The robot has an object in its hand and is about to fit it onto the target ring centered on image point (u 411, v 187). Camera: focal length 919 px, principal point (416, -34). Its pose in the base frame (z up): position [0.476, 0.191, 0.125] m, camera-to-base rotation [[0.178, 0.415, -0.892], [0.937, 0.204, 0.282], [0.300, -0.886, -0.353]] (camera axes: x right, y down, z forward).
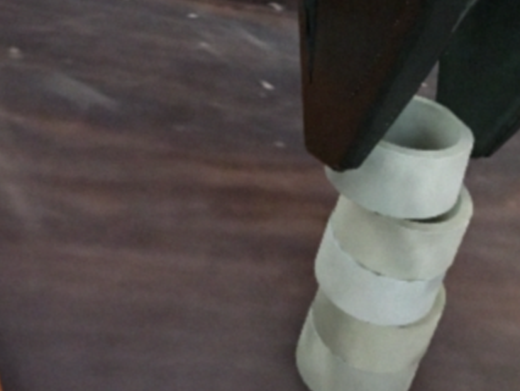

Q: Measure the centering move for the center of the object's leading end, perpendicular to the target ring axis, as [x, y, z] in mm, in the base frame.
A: [-3.6, 5.1, 0.0]
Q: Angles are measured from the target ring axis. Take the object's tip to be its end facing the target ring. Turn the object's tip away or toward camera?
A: away
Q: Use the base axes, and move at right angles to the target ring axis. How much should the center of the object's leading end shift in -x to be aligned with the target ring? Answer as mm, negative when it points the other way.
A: 4
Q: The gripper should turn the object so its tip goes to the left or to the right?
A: So the tip goes to the left.
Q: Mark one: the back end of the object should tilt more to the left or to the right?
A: right
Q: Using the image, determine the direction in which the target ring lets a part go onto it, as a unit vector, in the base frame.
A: [0.00, 0.00, -1.00]
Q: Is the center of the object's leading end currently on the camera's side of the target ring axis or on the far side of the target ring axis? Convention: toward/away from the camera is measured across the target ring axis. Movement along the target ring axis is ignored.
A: Camera's side
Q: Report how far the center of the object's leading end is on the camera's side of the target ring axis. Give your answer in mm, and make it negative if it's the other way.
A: 5
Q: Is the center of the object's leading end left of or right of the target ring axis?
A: Left
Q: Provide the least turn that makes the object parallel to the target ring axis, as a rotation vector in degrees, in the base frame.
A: [-3, 6, 0]
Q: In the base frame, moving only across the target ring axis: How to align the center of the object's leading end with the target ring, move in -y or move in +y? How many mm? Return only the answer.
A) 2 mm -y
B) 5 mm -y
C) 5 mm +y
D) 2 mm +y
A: C
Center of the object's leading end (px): (391, 180)
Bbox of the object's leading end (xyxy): [324, 144, 456, 219]
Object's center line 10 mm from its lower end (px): (406, 123)
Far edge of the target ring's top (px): (422, 154)
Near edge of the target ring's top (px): (398, 224)
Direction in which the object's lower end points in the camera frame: [-0.24, 0.93, 0.28]
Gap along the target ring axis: 3 mm
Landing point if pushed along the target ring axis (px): (384, 197)
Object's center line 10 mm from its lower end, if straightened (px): (410, 127)
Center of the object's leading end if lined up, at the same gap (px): (417, 170)
